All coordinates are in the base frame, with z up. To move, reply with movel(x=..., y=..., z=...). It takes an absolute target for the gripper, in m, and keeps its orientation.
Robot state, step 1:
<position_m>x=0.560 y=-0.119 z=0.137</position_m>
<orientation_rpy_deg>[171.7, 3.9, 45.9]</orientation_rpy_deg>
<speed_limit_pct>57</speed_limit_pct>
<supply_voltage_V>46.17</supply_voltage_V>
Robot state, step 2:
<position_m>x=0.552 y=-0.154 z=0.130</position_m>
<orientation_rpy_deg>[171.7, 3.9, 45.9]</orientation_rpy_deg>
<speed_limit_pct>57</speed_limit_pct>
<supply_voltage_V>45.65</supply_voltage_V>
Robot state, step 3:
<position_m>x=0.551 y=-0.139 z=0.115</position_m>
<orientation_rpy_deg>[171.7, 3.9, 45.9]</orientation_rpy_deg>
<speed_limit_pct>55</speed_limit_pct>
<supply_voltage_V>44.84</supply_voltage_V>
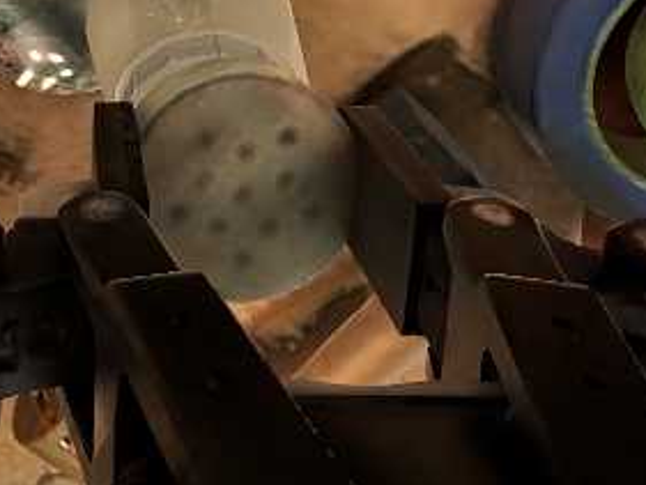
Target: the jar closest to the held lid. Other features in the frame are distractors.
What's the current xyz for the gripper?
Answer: x=0.551 y=-0.139 z=0.115

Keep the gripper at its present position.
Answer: movel(x=0.551, y=-0.139, z=0.115)

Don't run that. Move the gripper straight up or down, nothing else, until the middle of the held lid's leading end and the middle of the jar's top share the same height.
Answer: movel(x=0.551, y=-0.139, z=0.108)
